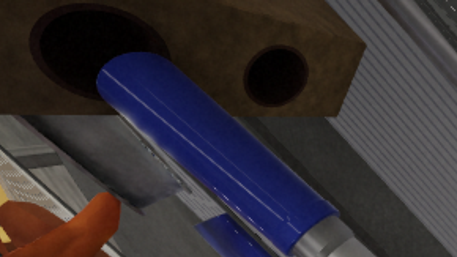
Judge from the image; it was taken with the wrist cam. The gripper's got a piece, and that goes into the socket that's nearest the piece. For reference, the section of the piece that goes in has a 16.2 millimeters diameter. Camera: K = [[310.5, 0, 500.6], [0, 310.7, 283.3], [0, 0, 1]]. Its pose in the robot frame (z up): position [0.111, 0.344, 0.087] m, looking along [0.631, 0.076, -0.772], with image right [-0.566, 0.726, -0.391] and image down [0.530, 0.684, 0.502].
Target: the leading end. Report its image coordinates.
(139, 80)

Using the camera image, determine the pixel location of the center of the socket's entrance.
(110, 57)

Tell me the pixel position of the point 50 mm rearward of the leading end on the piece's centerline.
(324, 242)

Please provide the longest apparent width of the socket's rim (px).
128 px

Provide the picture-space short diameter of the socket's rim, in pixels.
83 px

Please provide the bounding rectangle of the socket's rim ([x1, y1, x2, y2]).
[40, 10, 165, 97]

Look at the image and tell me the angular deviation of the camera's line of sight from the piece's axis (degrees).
54°

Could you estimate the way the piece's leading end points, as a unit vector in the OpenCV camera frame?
[-0.68, -0.69, -0.26]

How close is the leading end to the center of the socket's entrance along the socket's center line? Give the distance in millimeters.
4.7 mm

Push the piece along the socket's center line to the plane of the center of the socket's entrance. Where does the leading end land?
(121, 64)

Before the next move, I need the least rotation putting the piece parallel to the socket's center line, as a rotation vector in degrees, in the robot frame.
[7, 0, 6]

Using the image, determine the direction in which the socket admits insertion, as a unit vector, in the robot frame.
[-0.04, -1.00, 0.00]

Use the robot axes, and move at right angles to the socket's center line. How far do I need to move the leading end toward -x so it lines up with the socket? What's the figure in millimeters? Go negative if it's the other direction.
1.4

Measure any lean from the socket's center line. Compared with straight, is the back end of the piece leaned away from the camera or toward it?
Away from the camera

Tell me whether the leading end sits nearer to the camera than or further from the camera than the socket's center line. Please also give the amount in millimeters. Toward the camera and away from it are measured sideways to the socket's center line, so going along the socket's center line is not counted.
Further, 2.1 mm

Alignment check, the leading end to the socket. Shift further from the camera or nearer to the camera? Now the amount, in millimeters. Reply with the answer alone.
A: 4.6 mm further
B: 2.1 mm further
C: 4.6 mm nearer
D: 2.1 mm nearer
D

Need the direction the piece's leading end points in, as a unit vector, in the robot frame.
[-0.14, -0.98, 0.12]
